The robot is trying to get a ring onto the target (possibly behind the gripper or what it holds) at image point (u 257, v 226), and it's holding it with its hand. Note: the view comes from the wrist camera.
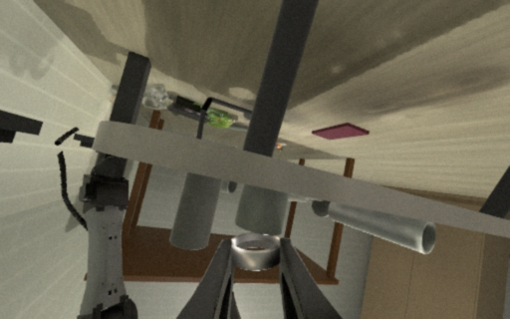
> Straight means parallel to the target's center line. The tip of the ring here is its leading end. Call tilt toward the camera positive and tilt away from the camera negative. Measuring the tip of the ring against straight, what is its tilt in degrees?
+4°

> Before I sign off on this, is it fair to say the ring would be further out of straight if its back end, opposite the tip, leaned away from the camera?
Yes

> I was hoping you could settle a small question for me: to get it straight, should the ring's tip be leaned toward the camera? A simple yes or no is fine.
No

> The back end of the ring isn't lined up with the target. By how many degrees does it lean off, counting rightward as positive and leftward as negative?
+13°

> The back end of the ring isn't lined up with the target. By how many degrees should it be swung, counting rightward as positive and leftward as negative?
-13°

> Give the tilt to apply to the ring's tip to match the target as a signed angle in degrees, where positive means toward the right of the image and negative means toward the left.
+13°

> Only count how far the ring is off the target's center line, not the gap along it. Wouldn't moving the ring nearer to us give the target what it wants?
No

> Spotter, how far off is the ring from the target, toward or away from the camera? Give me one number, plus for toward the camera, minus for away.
+7.4 mm

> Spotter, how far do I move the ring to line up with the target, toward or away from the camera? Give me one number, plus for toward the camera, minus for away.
-7.4 mm
